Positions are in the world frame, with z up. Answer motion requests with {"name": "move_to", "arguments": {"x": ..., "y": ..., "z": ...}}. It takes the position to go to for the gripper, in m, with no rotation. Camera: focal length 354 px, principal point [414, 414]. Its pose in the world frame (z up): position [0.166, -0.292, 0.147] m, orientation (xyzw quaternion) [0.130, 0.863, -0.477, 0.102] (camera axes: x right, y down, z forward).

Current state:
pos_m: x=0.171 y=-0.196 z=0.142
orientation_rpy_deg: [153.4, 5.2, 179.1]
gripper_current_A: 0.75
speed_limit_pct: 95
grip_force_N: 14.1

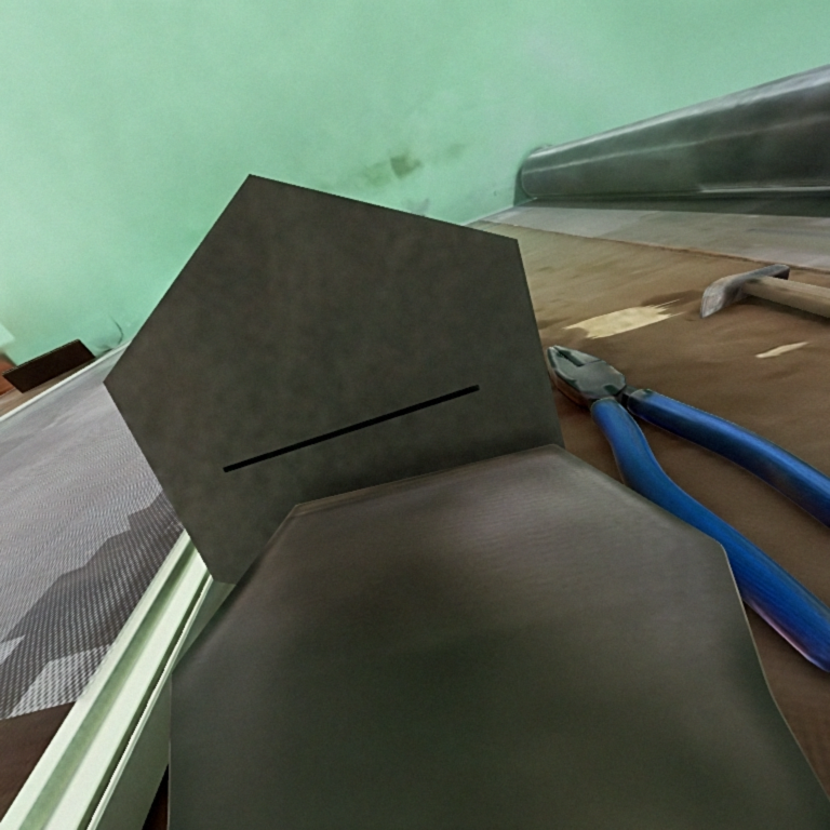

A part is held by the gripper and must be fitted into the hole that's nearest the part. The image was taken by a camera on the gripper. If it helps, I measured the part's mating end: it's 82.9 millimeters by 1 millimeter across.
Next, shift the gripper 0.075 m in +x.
{"name": "move_to", "arguments": {"x": 0.246, "y": -0.196, "z": 0.142}}
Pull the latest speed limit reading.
95%
